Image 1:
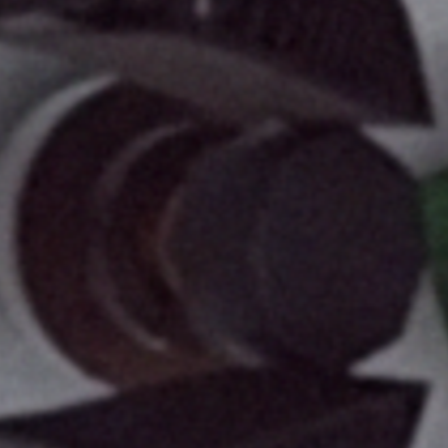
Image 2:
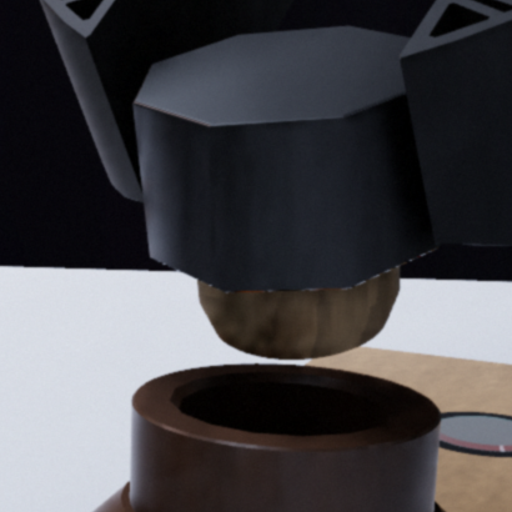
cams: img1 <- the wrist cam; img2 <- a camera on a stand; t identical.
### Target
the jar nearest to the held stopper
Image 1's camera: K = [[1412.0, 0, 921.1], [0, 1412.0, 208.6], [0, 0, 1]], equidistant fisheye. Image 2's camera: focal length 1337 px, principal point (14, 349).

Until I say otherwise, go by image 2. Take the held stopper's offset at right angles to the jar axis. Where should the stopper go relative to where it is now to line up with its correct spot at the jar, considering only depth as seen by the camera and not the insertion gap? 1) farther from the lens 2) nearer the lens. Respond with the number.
2

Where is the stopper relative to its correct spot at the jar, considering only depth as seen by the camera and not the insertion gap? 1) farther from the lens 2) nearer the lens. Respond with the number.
1

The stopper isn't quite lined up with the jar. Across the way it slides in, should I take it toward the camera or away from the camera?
toward

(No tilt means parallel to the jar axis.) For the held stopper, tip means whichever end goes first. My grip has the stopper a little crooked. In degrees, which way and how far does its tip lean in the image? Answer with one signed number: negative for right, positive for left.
-5°

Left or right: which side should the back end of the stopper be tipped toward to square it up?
Right

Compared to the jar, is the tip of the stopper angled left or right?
Right.

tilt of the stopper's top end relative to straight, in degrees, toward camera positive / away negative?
+15°

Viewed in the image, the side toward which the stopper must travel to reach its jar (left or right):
Left

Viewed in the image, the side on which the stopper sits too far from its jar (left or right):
Right
